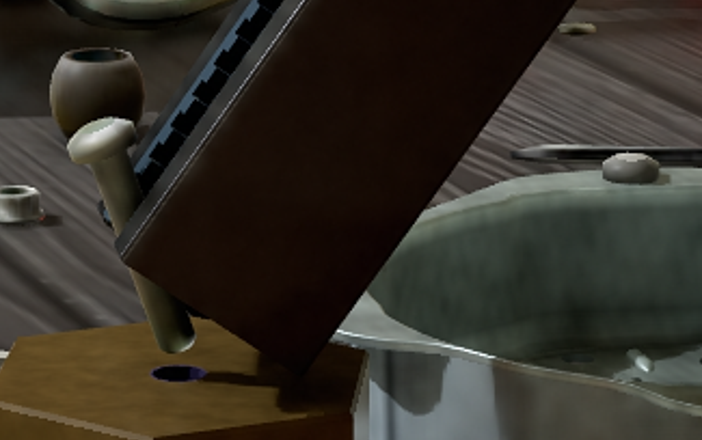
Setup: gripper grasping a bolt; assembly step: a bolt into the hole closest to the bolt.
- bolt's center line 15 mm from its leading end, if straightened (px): [179, 210]

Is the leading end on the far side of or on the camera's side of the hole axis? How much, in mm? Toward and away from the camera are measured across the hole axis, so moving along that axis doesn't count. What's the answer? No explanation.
camera's side, 0.4 mm
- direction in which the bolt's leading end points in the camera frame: [0.35, 0.91, 0.21]
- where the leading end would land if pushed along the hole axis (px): [180, 374]
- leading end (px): [179, 347]
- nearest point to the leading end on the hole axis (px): [178, 346]
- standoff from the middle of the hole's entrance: 3.0 mm

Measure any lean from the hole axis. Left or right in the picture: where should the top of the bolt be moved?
Right
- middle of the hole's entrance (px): [178, 373]

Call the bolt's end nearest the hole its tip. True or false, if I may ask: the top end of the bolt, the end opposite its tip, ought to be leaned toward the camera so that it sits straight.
False
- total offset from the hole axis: 0.4 mm
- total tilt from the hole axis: 20°
